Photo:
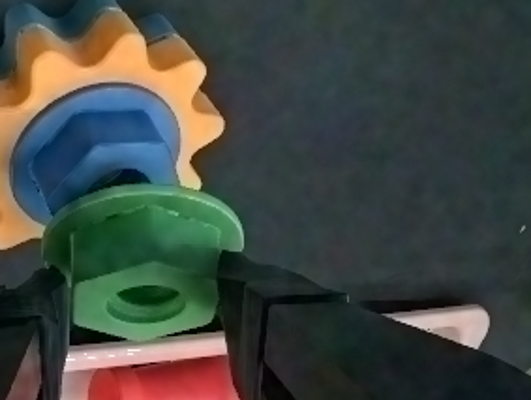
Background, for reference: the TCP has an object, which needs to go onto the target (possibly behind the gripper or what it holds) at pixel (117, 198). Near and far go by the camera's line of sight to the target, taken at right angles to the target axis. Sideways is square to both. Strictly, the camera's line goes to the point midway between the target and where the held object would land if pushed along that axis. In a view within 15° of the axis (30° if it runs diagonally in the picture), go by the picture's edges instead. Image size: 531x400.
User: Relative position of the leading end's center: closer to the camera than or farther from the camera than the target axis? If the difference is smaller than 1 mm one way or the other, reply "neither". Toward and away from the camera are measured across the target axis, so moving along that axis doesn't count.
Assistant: neither
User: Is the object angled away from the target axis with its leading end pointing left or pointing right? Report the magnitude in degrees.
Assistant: right, 21°
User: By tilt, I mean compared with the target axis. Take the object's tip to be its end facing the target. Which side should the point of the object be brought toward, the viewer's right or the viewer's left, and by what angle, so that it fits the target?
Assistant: The viewer's left, 21°
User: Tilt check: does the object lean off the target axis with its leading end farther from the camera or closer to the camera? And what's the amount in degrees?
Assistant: closer, 6°
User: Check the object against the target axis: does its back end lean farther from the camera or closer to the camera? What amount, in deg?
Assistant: farther, 6°
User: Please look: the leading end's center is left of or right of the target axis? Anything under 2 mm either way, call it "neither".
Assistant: neither
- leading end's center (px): (142, 241)
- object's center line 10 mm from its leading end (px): (145, 292)
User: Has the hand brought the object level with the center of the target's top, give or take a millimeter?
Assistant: no
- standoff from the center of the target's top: 0.012 m
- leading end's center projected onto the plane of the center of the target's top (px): (117, 196)
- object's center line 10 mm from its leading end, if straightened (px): (164, 281)
